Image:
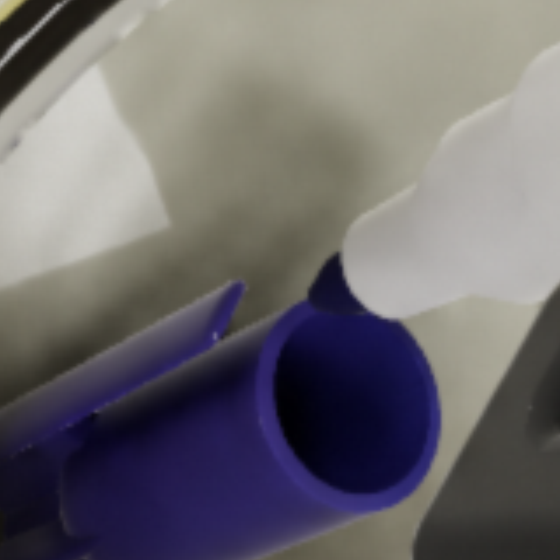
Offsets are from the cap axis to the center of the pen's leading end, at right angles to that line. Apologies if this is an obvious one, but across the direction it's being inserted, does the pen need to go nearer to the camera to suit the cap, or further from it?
further

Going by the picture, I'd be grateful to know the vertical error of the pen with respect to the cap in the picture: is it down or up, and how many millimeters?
Up, 7 mm

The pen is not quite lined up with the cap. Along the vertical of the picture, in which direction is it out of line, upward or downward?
Upward

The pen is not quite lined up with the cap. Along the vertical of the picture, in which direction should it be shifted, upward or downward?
Downward
